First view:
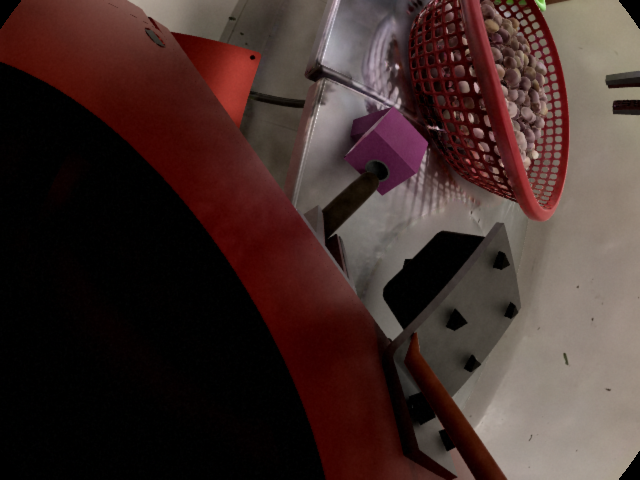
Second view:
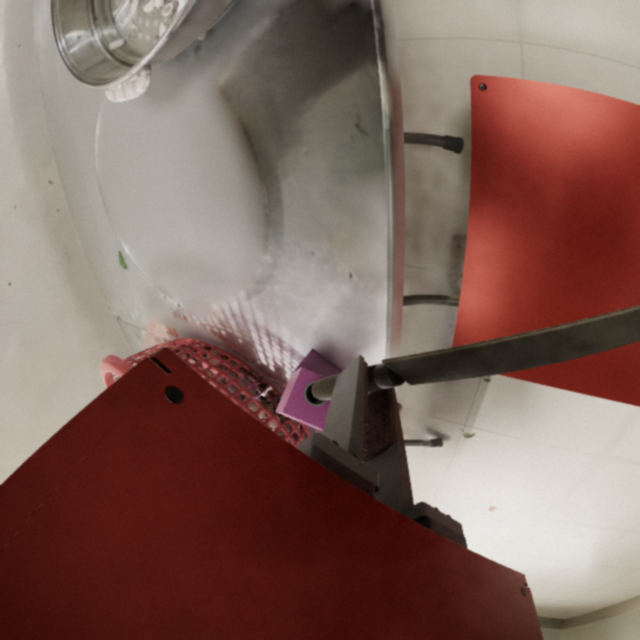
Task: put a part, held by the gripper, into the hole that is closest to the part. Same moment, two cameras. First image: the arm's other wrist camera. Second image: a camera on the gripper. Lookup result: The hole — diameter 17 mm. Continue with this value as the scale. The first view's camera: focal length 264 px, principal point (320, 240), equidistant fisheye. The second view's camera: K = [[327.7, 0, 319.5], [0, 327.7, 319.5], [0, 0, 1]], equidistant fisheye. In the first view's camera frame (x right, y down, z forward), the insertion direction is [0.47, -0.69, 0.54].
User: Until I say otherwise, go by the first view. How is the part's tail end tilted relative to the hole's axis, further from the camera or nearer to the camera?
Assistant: further

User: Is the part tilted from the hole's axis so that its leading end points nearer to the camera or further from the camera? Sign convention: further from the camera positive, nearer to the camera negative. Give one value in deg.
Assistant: -3

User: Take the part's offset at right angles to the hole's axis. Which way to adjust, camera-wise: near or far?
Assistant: Near.

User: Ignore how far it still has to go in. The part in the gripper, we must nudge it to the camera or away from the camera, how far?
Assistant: To the camera, 2.4 mm.

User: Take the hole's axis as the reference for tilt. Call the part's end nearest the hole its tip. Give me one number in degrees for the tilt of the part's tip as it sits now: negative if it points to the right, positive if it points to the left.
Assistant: -10°

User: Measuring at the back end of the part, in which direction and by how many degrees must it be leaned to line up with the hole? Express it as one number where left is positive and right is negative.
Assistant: -10°

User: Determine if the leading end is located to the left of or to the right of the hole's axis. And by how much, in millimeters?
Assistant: 0.1 mm left
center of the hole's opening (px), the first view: (377, 170)
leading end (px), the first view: (371, 179)
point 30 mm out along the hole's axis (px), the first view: (363, 193)
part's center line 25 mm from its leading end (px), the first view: (353, 196)
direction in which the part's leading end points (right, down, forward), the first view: [0.62, -0.62, 0.48]
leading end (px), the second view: (320, 390)
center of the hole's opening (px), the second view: (316, 393)
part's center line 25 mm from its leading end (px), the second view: (334, 387)
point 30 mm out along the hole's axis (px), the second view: (326, 391)
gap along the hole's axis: 9.8 mm
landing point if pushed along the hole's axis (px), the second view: (317, 390)
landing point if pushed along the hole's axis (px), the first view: (375, 172)
